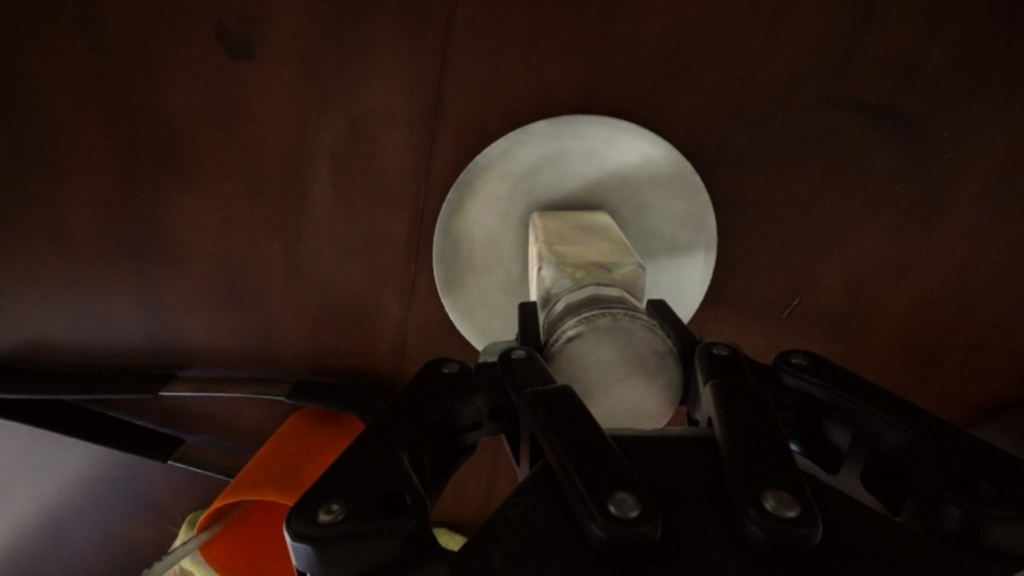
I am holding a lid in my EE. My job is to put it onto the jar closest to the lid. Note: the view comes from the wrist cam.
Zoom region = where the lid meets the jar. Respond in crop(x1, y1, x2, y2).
crop(510, 280, 720, 490)
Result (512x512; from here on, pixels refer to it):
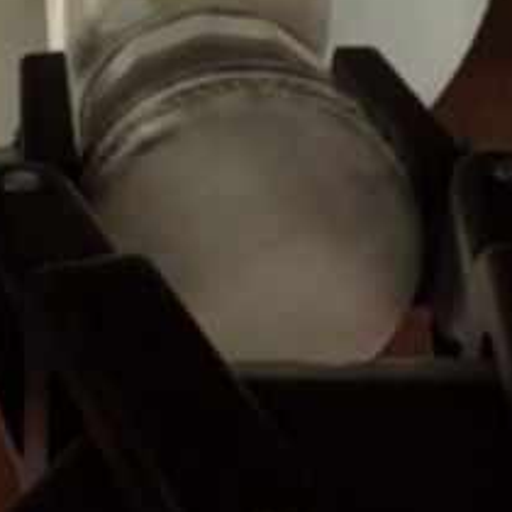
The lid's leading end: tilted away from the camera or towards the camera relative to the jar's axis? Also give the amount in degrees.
Away, 10°
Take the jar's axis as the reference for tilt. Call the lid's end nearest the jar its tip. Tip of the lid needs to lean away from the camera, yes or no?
No
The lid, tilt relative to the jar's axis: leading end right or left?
Left
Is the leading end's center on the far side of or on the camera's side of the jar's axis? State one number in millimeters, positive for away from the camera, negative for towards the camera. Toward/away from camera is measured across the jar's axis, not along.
+0.3
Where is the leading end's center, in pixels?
[234, 223]
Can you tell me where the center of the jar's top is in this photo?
[215, 154]
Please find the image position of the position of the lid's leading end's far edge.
[282, 368]
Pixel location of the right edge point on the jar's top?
[348, 115]
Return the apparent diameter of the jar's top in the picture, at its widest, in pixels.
271 px
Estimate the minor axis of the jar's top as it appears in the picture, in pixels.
226 px
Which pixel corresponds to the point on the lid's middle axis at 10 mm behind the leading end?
[250, 259]
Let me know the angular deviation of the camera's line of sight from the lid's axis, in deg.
27°
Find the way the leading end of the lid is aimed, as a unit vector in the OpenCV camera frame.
[0.01, -0.25, 0.97]
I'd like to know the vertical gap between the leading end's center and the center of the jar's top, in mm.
16.2 mm
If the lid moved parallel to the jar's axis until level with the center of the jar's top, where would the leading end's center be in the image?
[213, 156]
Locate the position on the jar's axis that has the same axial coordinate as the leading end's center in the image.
[236, 221]
